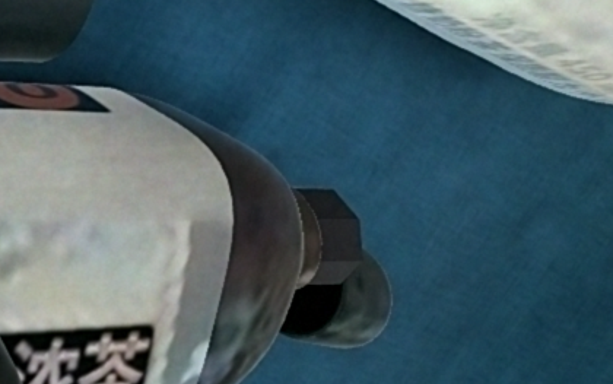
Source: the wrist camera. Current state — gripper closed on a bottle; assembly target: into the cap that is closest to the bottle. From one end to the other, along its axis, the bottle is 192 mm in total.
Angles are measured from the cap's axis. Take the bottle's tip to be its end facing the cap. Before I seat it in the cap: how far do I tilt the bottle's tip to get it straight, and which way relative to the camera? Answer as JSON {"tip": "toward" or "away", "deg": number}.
{"tip": "away", "deg": 6}
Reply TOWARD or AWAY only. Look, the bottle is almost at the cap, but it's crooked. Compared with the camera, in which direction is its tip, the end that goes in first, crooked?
TOWARD
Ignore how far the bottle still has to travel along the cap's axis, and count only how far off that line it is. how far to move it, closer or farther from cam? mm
farther, 8.5 mm
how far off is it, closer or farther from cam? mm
closer, 8.5 mm
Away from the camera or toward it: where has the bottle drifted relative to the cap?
Toward it
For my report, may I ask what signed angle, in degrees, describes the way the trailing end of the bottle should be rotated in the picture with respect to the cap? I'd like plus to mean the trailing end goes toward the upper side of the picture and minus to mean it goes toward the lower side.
+14°
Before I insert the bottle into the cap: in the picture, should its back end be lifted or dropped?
Lifted
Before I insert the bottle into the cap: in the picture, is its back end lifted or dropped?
Dropped
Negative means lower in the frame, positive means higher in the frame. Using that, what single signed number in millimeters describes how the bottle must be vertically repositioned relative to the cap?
-12.7 mm
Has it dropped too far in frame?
No
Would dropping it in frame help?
Yes
